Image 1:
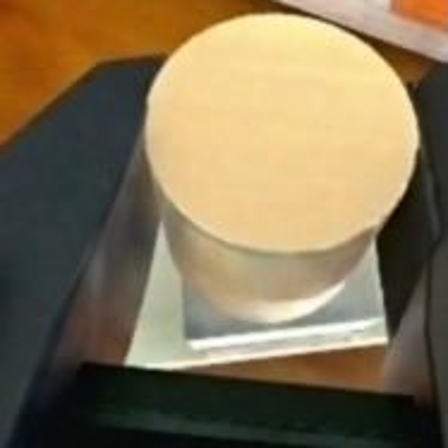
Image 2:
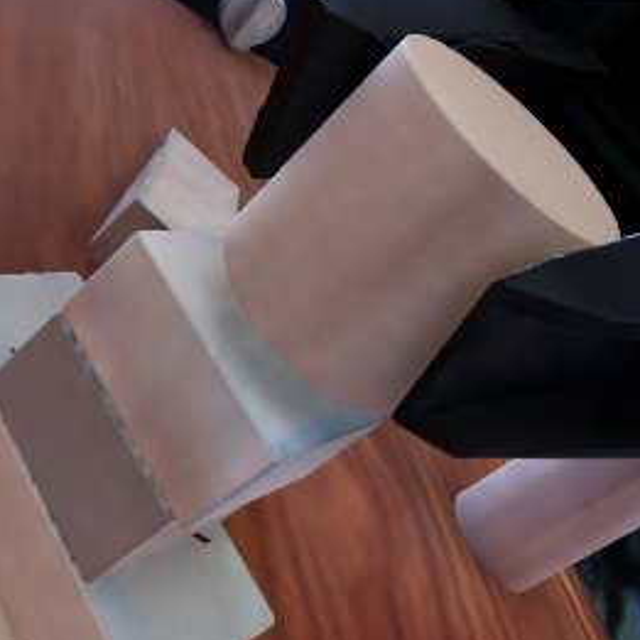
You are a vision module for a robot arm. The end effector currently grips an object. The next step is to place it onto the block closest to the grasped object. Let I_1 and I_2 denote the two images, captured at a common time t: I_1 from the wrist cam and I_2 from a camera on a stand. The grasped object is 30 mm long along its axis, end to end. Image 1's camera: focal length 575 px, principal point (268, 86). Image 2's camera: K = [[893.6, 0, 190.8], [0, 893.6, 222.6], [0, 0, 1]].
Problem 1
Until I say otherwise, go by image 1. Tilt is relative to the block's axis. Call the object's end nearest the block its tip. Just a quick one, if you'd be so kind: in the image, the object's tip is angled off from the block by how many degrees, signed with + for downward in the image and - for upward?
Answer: +5.3°
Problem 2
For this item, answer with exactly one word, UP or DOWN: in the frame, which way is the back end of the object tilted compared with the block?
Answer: UP
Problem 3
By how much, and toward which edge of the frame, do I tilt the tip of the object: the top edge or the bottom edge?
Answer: 5.3° toward the top edge
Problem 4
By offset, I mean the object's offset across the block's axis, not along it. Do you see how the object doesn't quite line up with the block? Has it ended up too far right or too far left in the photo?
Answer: It's ended up too far left.
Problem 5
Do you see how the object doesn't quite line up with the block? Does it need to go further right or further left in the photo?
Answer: It needs to go further right.
